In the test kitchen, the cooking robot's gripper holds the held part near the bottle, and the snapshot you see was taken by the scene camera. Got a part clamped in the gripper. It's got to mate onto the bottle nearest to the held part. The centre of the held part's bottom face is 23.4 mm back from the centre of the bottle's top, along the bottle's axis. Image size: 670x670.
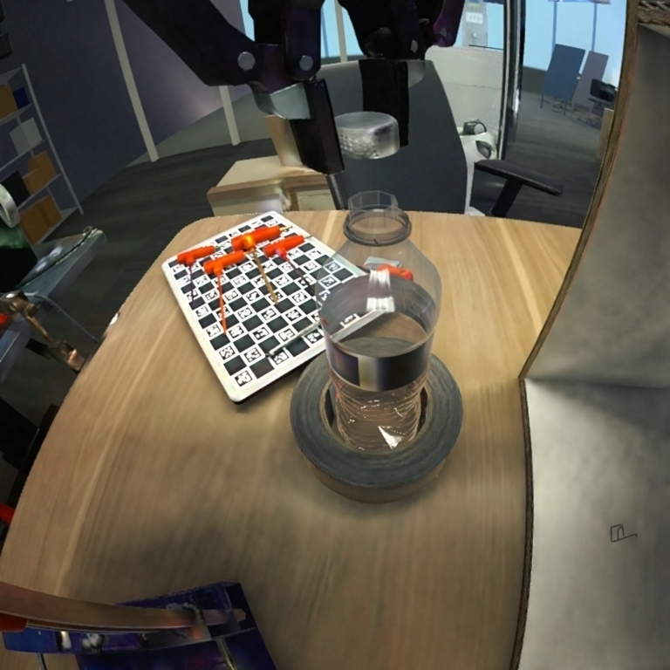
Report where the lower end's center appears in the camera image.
(365, 146)

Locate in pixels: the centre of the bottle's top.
(372, 200)

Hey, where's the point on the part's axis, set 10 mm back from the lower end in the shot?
(364, 123)

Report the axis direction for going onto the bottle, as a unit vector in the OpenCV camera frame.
[0.10, 0.66, 0.75]

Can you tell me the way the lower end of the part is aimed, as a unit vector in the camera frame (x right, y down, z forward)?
[0.10, 0.60, 0.79]

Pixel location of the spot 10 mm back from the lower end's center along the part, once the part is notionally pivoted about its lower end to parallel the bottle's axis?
(364, 122)

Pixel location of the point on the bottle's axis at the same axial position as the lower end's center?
(369, 148)

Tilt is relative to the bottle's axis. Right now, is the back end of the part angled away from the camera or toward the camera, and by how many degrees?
Toward the camera, 4 degrees

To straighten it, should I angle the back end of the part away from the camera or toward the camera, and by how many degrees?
Away from the camera, 4 degrees

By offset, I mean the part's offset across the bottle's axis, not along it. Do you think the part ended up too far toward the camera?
No

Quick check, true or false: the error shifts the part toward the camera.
False
